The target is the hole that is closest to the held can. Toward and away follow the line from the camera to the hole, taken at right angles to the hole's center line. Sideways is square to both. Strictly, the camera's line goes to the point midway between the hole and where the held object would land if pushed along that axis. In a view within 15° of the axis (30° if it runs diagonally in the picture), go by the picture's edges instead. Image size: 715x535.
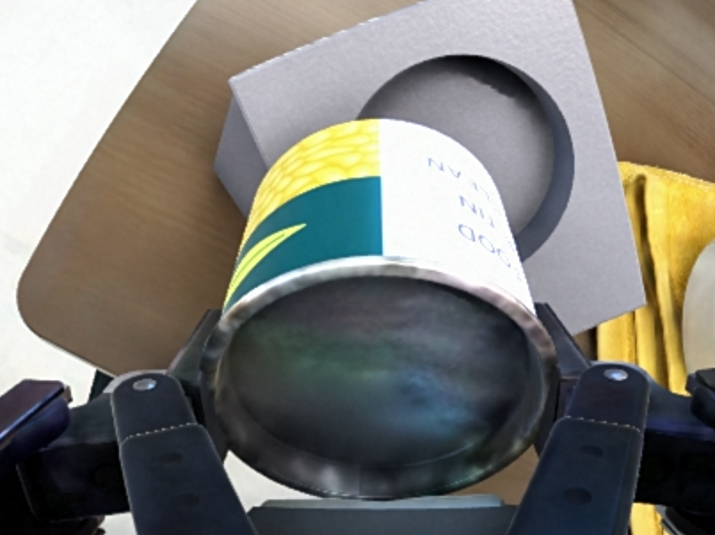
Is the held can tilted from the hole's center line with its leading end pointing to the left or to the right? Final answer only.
Right

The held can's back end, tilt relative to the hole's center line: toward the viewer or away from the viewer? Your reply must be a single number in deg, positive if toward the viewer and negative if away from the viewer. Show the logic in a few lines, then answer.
Leading end at (377, 235)
50 mm back along its center line: (378, 385)
If it were straight, that would be at (400, 329)
The difference has a component of 45.7 px away from the viewer
At about 4.79 px/mm, that's 45.7 / 4.79 = 9.5 mm
Its back end leans asin(9.5 / 50) = 11° that way, so its leading end points toward the viewer
So: -11

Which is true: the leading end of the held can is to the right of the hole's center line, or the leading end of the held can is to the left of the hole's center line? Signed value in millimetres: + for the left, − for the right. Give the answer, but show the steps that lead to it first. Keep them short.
Leading end at (377, 235), hole at (462, 174)
Gap along the axis ≈ 12.7 mm
Pushed straight in, it lands at (373, 220)
Its miss has a component of 100.4 px to the left
Scale that way ≈ 3.76 px/mm
Offset = 100.4 / 3.76 = 26.7 mm
So: +26.7

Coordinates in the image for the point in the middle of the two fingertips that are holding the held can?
(378, 339)

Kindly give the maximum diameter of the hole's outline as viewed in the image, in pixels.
236 px

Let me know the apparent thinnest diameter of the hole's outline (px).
225 px

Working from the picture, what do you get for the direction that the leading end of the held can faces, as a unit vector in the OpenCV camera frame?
[0.00, -0.63, 0.78]

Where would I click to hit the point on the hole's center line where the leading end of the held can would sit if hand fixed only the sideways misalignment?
(473, 186)

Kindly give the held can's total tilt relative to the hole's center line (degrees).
15 degrees
